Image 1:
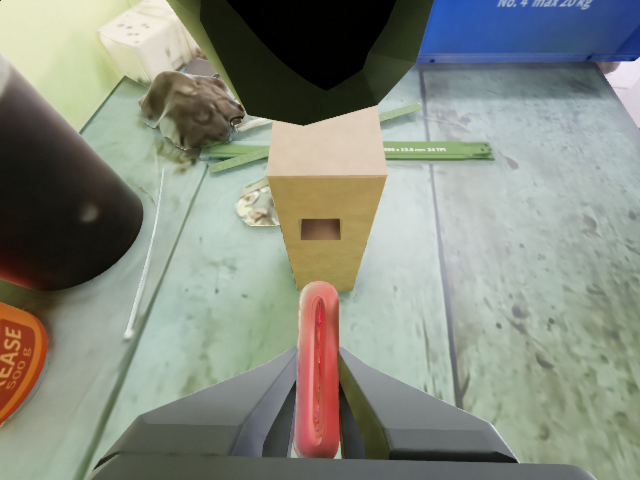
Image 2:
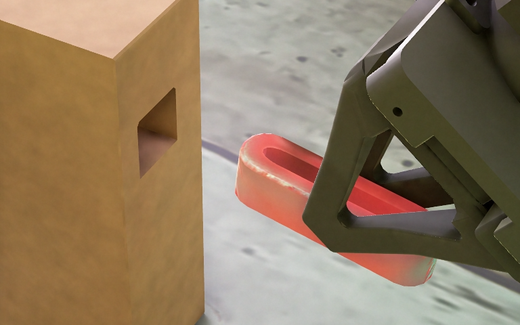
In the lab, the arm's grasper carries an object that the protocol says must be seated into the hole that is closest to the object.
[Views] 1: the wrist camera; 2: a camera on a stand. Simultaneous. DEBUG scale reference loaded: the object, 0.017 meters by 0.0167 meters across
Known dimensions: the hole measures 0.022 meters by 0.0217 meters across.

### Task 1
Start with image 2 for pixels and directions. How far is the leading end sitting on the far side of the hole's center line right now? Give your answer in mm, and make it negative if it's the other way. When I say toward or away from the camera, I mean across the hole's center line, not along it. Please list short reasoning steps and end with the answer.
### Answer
Image 2: leading end at [241, 158], hole at [157, 132]
Image 1: leading end at [320, 284], hole at [320, 230]
Let g be the gap along the axis, d the offset away from image 2's camera, and s the offset downward in image 2
s ≈ -1.1 mm
In image 2 it looks 26.3 mm out along the axis: 0.9 g + 0.43 d = 26.3
In image 1 it looks -0.2 mm across the axis (right is positive): 0.73 d - 0.69 s = -0.2
Solving: g = 29.8 mm, d = -1.3 mm
So: -1.3
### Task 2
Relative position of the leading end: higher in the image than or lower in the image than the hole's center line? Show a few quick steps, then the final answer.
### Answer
Leading end at [241, 158], hole at [157, 132]
Gap along the axis ≈ 29.7 mm
Pushed straight in, it lands at [157, 128]
Its miss has a component of 3.5 px up in the image
Scale that way ≈ 3.26 px/mm
Offset = 3.5 / 3.26 = 1.1 mm
So: higher
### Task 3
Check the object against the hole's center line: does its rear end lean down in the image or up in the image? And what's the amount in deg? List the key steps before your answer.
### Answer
Leading end at [241, 158]
20 mm back along its center line: [299, 188]
If it were straight, that would be at [301, 180]
The difference has a component of 8.0 px down in the image
At about 3.39 px/mm, that's 8.0 / 3.39 = 2.4 mm
Its rear end leans asin(2.4 / 20) = 7° that way, so its leading end points up in the image
So: down, 7°
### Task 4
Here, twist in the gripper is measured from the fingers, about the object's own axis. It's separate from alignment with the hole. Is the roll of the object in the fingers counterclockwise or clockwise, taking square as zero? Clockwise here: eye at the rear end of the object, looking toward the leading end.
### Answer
counterclockwise
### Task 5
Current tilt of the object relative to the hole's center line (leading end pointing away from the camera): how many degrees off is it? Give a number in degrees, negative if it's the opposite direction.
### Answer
-5
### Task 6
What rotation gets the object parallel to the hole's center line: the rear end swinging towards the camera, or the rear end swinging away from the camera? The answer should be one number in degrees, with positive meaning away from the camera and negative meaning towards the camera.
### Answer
-5
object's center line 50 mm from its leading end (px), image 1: [317, 410]
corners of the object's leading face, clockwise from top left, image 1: [307, 280], [330, 280], [331, 287], [311, 287]
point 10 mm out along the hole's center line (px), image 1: [320, 247]
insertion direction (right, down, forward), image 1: [0.00, -0.88, 0.48]
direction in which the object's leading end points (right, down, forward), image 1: [0.02, -0.94, 0.35]
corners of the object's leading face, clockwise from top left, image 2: [253, 130], [247, 168], [230, 187], [236, 149]
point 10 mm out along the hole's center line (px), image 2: [185, 142]
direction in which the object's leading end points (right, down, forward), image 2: [-0.85, -0.44, 0.28]
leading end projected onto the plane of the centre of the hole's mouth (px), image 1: [320, 228]
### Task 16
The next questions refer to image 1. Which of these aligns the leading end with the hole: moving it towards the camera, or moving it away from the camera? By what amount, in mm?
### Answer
away, 1.6 mm
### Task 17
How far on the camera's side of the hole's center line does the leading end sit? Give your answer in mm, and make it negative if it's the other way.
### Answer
1.6
